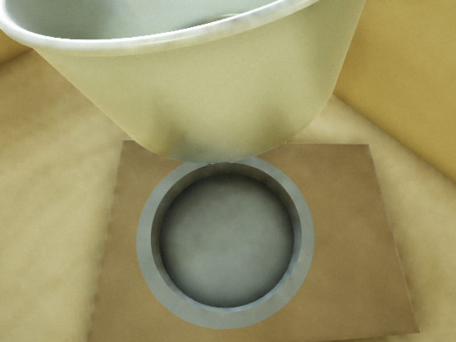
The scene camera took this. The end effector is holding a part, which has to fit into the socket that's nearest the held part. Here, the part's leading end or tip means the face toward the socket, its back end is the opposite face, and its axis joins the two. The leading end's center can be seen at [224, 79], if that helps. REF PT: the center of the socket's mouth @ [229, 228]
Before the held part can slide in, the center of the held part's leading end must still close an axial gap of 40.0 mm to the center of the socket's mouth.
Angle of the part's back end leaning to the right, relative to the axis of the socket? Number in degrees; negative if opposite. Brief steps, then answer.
Leading end at [224, 79]
10 mm back along its center line: [213, 36]
If it were straight, that would be at [223, 38]
The difference has a component of 10.0 px to the left
At about 4.74 px/mm, that's 10.0 / 4.74 = 2.1 mm
Its back end leans asin(2.1 / 10) = 12° that way, so its leading end points to the right
=> -12
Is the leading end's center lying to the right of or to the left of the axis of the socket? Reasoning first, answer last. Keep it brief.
Leading end at [224, 79], socket at [229, 228]
Gap along the axis ≈ 40.0 mm
Pushed straight in, it lands at [225, 158]
Its miss has a component of 2.4 px to the left
Scale that way ≈ 2.48 px/mm
Offset = 2.4 / 2.48 = 1.0 mm
=> left
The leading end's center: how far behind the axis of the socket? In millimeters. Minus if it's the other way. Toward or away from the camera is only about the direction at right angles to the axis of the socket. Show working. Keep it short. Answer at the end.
Leading end at [224, 79], socket at [229, 228]
Gap along the axis ≈ 40.0 mm
Pushed straight in, it lands at [225, 158]
Its miss has a component of 69.7 px away from the viewer
Scale that way ≈ 2.29 px/mm
Offset = 69.7 / 2.29 = 30.4 mm
=> 30.4
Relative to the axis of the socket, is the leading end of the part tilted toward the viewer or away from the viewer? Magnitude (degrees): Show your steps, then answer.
If it were straight, the part would be seen about 49° from end-on
It's seen about 55° from end-on
Its back end leans 55 - 49 = 6° away from the viewer, so its leading end points toward the viewer
=> toward, 6 degrees
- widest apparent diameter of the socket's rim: 152 px
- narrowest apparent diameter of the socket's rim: 148 px
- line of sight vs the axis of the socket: 12 degrees
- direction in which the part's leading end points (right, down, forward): [0.12, 0.42, 0.90]
